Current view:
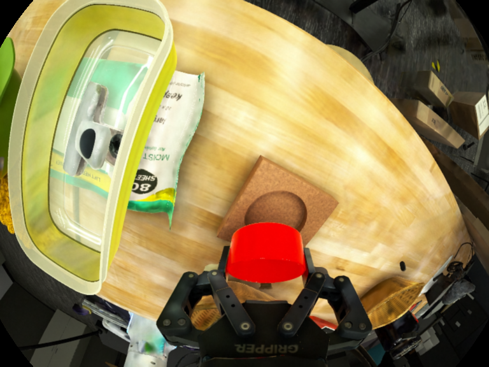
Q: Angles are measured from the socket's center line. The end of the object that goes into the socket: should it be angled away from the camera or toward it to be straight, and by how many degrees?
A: Away from the camera, 21°

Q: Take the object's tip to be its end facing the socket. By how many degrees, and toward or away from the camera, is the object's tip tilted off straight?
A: 21 degrees, toward the camera.

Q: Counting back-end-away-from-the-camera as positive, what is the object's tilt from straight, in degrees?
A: 21 degrees

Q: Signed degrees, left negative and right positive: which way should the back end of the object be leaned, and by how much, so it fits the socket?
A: +13°

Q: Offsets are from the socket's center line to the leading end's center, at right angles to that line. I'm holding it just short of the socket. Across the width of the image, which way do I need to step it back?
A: To the right.

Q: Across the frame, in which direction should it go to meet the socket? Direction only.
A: right
